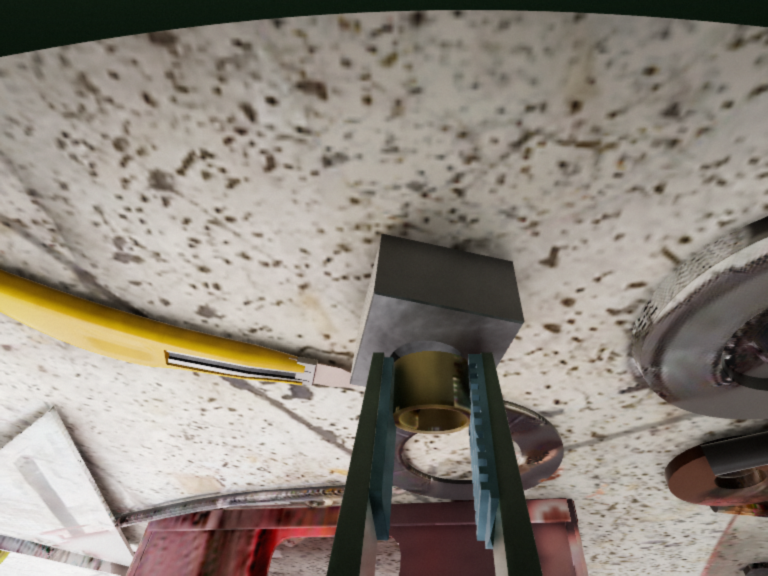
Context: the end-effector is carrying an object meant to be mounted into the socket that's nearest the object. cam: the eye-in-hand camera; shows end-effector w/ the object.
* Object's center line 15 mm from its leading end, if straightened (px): (432, 409)
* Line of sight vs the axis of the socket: 52°

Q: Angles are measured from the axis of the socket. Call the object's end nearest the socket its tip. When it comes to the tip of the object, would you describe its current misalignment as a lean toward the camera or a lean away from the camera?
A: Toward

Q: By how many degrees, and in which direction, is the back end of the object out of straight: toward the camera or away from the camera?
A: 12°, away from the camera
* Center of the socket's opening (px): (427, 365)
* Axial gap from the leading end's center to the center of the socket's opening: 8.8 mm

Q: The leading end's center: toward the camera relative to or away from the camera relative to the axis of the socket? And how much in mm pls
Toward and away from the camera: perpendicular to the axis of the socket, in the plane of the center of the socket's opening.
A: Toward, 9.3 mm

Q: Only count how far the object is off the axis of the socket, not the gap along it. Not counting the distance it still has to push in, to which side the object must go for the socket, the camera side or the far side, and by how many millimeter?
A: To the far side, 9.3 mm.
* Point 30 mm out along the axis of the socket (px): (426, 443)

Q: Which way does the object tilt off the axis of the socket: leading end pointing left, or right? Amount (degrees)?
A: Left, 1°
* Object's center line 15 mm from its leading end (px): (432, 413)
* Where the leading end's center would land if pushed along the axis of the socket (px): (432, 348)
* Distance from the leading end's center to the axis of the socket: 9.4 mm
